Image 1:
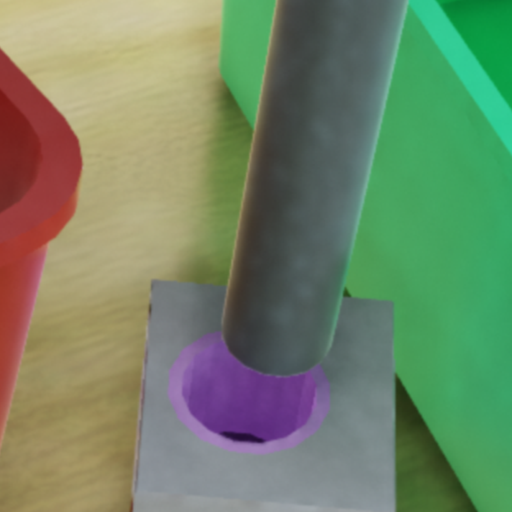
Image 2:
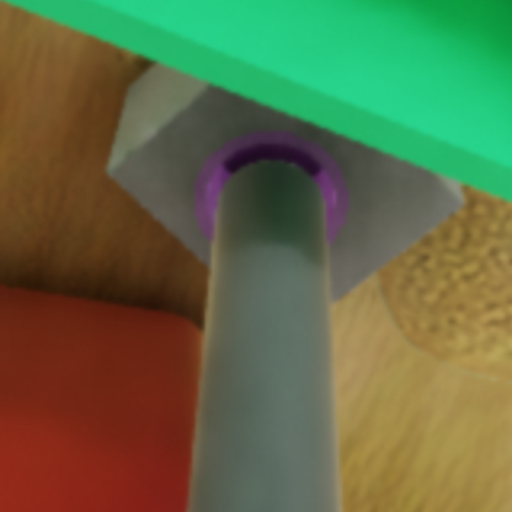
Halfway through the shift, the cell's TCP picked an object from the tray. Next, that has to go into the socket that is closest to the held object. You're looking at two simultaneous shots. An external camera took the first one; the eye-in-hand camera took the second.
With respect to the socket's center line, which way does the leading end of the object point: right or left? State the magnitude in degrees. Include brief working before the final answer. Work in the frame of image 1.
Leading end at (275, 340)
50 mm back along its center line: (326, 80)
If it were straight, that would be at (317, 82)
The difference has a component of 8.4 px right
At about 7.91 px/mm, that's 8.4 / 7.91 = 1.1 mm
Its tail end leans asin(1.1 / 50) = 1° that way, so its leading end points left
=> left, 1°
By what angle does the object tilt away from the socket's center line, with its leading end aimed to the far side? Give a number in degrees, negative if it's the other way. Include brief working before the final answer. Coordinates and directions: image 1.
If it were straight, the object would be seen about 41° from end-on
It's seen about 42° from end-on
Its tail end leans 42 - 41 = 1° to the far side, so its leading end points to the near side
=> -1
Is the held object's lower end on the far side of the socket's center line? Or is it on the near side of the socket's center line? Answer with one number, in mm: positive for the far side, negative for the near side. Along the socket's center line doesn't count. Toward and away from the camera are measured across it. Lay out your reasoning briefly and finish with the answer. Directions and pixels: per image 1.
Image 1: leading end at (275, 340), socket at (249, 389)
Image 2: leading end at (271, 204), socket at (270, 201)
Let g be the gap along the axis, d the offset away from image 1's camera, and s the offset to the right in image 1
s ≈ 2.5 mm
In image 1 it looks 7.5 mm out along the axis: 0.65 g + 0.76 d = 7.5
In image 2 it looks 0.5 mm out along the axis: 0.47 g - 0.68 d - 0.56 s = 0.5
Solving: g = 8.2 mm, d = 2.9 mm
=> +2.9
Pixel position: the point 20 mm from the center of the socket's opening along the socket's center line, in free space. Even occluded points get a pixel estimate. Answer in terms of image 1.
(263, 297)
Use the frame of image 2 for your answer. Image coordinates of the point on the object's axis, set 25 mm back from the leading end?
(269, 291)
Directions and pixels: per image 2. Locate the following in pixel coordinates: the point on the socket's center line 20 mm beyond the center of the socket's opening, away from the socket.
(267, 268)
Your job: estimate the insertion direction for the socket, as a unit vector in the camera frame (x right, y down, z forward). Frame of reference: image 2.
[0.05, -0.48, 0.87]
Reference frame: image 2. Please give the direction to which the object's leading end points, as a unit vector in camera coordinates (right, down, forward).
[0.04, -0.46, 0.89]
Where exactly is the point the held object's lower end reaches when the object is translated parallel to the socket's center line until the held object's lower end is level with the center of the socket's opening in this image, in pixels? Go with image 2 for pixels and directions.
(272, 179)
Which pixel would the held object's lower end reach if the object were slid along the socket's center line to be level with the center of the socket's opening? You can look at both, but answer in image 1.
(269, 377)
